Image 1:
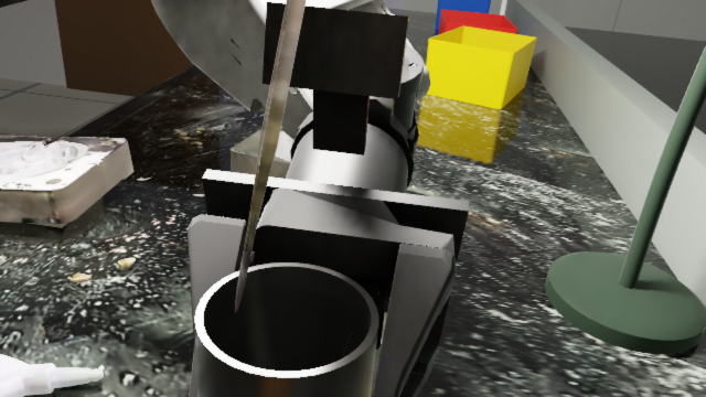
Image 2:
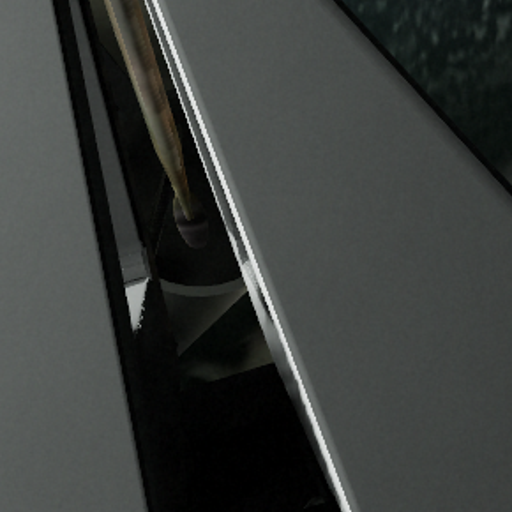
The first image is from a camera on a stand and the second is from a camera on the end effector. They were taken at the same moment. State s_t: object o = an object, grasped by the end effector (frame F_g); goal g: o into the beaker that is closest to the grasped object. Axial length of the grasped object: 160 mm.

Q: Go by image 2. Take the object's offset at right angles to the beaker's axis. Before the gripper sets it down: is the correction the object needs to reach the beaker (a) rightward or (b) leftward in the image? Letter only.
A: b
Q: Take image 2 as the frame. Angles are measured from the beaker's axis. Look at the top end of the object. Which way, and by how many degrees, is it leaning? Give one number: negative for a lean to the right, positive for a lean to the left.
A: +17°
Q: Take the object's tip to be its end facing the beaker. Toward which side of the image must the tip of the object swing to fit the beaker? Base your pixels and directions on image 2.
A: Left
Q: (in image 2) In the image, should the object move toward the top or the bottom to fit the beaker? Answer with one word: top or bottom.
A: top
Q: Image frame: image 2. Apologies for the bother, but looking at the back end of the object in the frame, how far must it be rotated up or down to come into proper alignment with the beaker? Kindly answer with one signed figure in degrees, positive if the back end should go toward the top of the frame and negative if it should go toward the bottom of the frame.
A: -10°
